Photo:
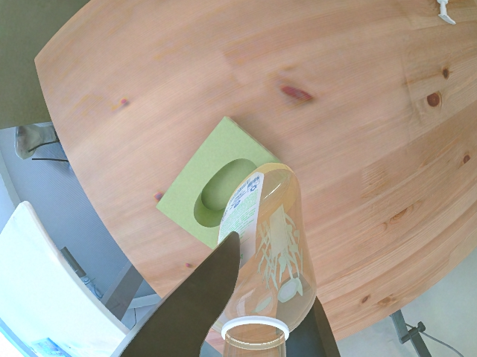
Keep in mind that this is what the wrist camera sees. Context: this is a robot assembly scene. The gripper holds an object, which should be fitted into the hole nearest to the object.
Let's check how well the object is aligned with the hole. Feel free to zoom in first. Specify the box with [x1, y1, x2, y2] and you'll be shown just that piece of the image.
[120, 77, 400, 357]
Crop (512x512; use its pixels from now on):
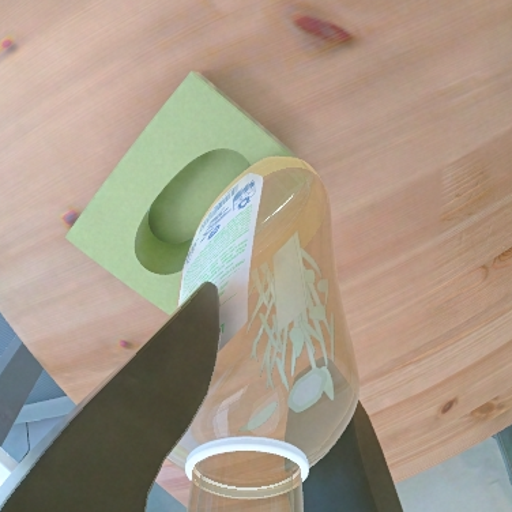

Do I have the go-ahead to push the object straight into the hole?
Not yet. Tilt the object's back end 3° right and 4° towards the camera, pivoting on its leading end. Move the object 29.0 mm left and 3.4 mm away from the camera. Then push it straight in.

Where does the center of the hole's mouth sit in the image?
x=191, y=215

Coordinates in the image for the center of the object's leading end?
x=251, y=214

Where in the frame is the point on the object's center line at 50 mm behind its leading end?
x=252, y=271

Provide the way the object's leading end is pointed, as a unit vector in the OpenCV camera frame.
[0.07, -0.34, 0.94]

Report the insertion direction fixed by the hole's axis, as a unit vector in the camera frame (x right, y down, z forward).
[0.02, -0.28, 0.96]

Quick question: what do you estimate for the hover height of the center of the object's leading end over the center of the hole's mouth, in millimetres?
5.4 mm

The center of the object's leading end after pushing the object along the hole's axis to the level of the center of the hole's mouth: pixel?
x=250, y=210
